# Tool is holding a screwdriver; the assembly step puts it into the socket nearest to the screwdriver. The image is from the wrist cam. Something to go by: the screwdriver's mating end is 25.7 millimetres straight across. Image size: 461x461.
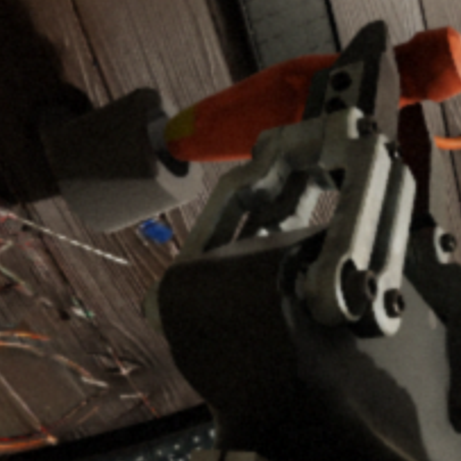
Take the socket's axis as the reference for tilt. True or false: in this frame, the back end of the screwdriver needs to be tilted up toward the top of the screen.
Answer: True
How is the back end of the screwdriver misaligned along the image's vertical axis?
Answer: Tilted down
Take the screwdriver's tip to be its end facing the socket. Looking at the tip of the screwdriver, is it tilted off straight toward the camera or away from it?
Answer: Away
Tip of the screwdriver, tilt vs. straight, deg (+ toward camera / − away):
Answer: -12°
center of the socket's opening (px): [168, 142]
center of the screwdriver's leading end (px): [172, 140]
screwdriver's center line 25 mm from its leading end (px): [229, 125]
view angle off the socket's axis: 65°
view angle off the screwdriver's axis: 54°
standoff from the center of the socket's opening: 2.7 mm
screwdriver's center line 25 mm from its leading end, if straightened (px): [231, 114]
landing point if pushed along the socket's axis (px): [167, 143]
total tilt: 14°
